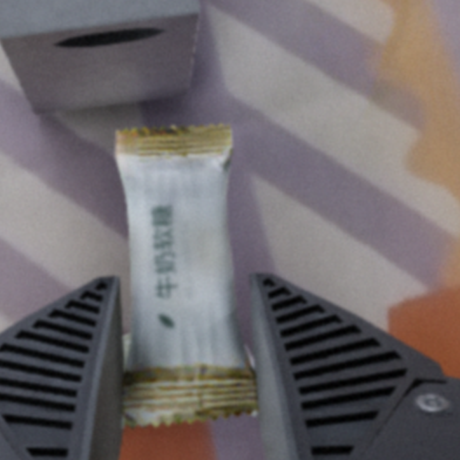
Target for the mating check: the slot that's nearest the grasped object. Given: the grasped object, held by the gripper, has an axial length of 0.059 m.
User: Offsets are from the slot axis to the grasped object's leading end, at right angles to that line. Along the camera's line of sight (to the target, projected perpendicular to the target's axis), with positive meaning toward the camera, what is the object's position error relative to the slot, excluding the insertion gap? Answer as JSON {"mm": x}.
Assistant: {"mm": -7.8}
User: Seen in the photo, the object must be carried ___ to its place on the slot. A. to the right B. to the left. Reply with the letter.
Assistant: B
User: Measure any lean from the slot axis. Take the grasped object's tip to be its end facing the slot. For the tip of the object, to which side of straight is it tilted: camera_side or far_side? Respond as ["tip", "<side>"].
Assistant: ["tip", "far_side"]
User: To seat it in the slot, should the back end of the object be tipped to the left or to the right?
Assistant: right
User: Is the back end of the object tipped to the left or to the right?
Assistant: left
